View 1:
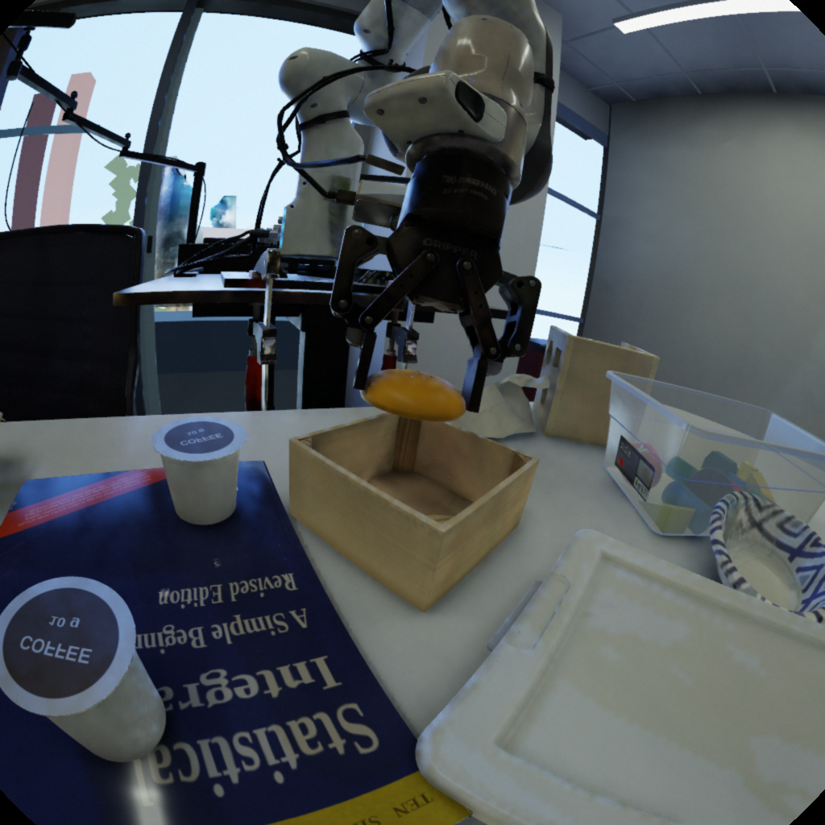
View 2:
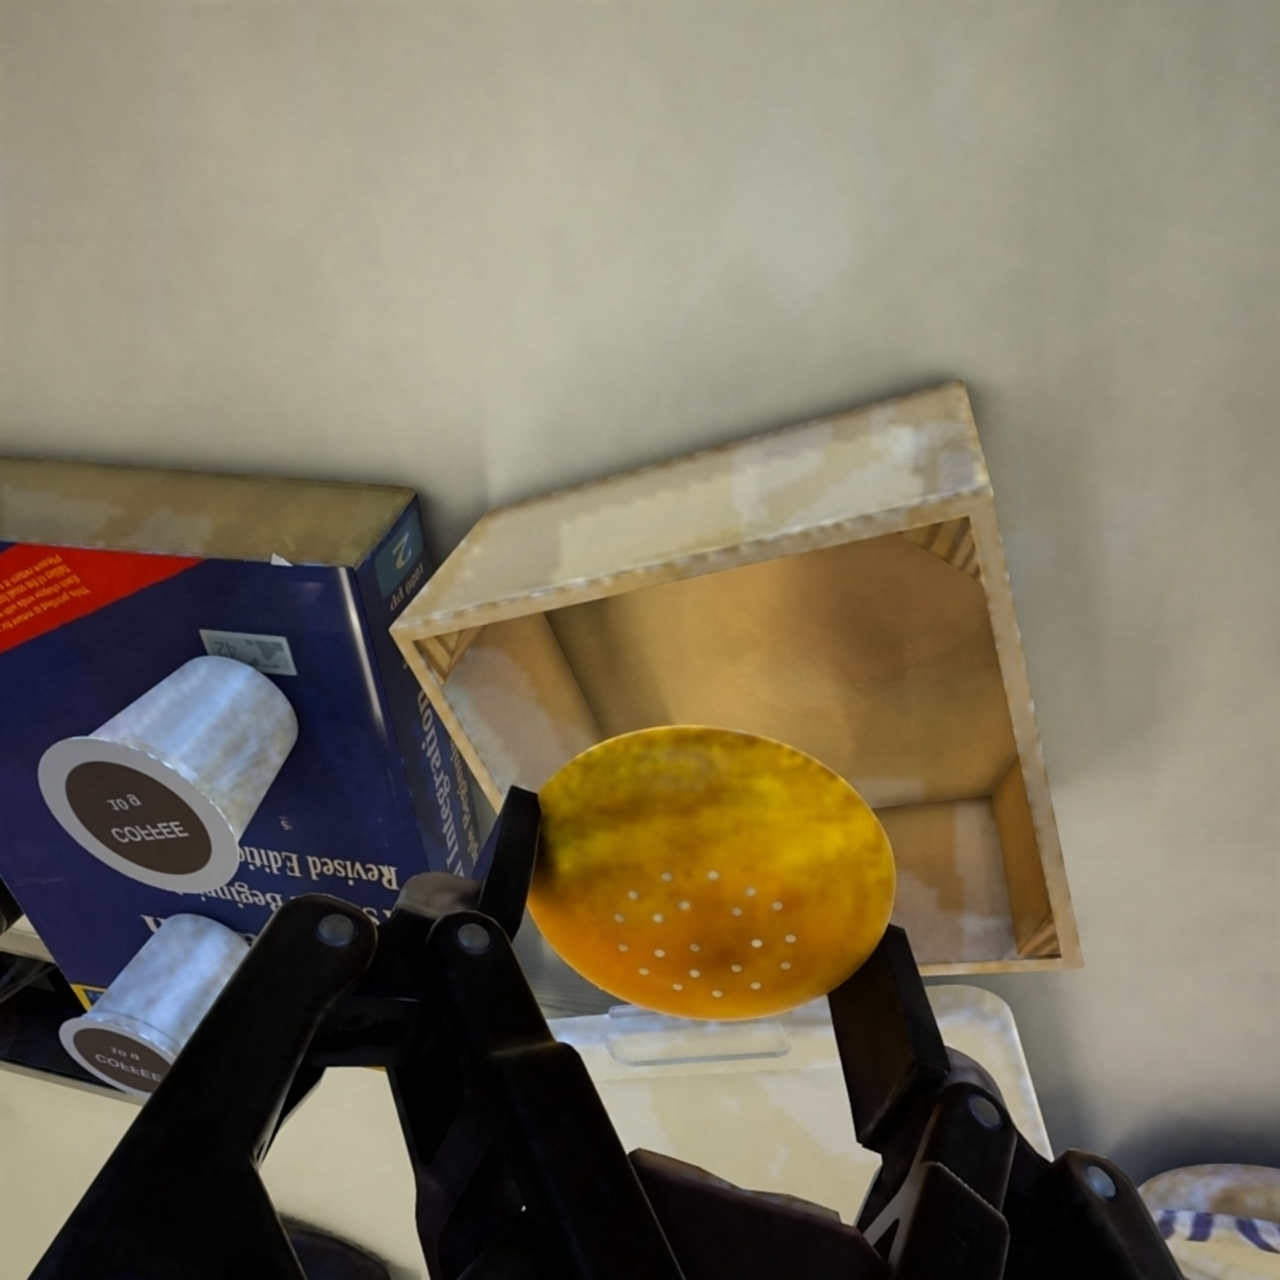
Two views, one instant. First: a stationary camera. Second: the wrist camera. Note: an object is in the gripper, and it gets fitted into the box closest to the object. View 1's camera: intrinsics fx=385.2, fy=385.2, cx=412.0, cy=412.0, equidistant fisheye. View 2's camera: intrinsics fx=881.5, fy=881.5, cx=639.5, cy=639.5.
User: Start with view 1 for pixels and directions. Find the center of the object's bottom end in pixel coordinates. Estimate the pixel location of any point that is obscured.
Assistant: x=411, y=404
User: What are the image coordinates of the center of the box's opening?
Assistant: x=421, y=451
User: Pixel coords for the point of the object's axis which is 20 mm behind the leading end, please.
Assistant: x=417, y=376
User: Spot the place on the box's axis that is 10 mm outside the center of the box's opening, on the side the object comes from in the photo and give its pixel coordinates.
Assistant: x=423, y=438
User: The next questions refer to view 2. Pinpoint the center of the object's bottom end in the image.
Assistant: x=703, y=861
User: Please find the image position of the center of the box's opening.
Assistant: x=745, y=803
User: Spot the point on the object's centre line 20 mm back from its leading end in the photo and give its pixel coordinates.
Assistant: x=695, y=943
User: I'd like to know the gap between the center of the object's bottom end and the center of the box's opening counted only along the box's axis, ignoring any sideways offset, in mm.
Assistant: 31.1 mm
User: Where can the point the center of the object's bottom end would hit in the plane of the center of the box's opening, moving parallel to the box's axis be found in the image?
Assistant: x=725, y=761
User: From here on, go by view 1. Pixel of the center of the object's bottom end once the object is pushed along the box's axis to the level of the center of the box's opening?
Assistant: x=406, y=444
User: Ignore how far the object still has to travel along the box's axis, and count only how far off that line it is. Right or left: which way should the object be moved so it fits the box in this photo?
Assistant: right
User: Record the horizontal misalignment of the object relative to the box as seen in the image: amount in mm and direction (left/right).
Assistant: 11.4 mm left
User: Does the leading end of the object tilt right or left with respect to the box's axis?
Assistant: Left
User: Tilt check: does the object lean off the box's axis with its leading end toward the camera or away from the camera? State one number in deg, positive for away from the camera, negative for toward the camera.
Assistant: -3
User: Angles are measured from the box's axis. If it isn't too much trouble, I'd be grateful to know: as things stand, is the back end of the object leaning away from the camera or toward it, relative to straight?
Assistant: Away
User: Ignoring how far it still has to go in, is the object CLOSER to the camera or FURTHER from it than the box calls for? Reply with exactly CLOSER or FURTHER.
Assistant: FURTHER
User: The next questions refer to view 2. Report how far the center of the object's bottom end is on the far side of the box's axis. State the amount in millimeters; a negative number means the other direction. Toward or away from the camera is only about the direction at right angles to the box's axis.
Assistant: -11.7
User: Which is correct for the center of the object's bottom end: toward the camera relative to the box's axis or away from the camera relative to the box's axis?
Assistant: Toward
